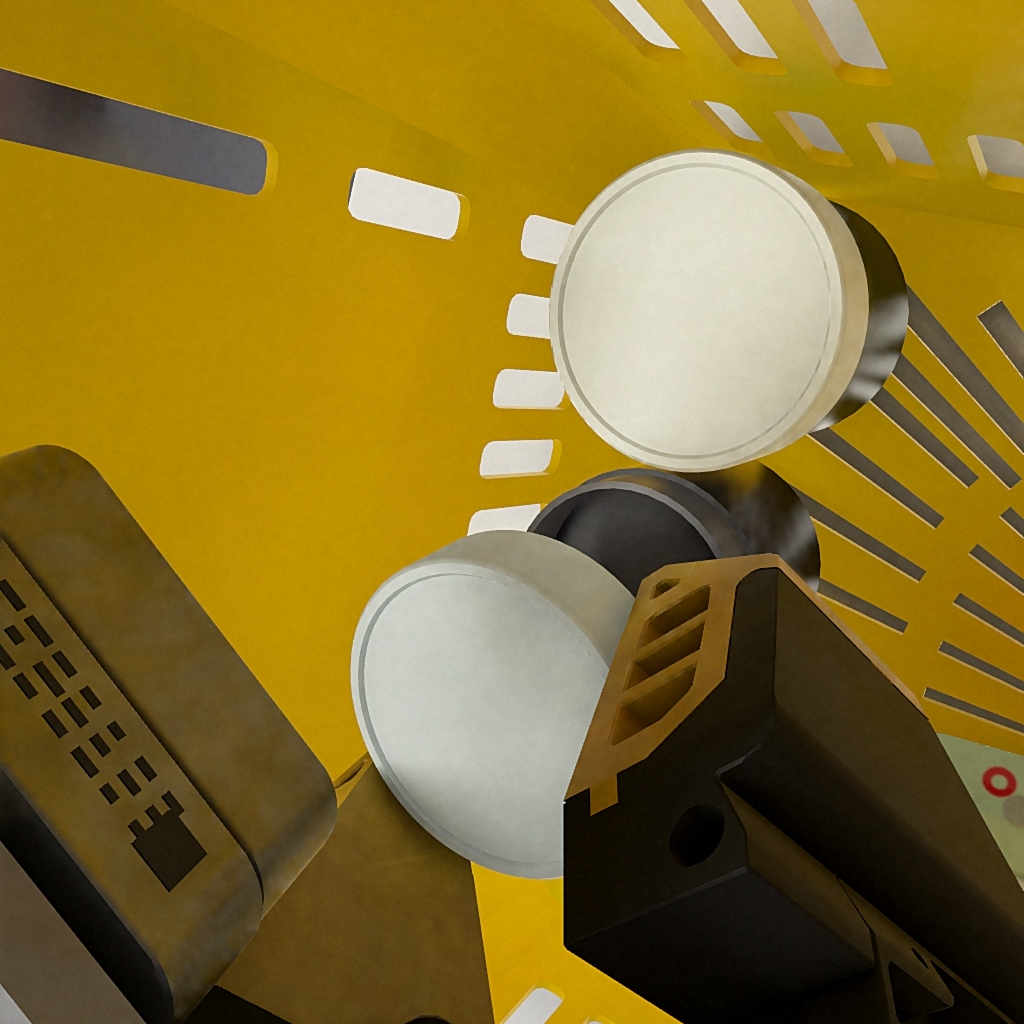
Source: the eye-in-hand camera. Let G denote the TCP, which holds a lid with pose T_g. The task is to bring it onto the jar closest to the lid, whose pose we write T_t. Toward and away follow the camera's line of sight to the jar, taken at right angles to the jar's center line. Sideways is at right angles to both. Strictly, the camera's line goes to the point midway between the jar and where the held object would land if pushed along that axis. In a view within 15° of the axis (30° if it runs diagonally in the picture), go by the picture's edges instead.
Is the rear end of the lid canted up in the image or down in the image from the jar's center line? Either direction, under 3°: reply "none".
down
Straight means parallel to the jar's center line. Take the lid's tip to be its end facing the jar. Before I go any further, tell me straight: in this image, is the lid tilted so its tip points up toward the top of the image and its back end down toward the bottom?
Yes
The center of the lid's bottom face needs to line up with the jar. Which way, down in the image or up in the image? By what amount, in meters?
up, 0.0052 m
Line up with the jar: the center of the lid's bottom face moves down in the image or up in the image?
up
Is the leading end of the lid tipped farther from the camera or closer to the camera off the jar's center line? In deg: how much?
closer, 4.2°
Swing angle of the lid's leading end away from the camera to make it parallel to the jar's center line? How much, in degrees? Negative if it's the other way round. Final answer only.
4.2
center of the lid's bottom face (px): (531, 685)
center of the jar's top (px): (617, 604)
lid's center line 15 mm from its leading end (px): (482, 725)
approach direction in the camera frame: [0.53, -0.15, 0.84]
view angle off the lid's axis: 40.9°
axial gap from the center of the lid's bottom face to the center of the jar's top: 0.0338 m
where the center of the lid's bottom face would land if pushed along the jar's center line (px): (620, 634)
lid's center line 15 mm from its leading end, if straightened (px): (481, 713)
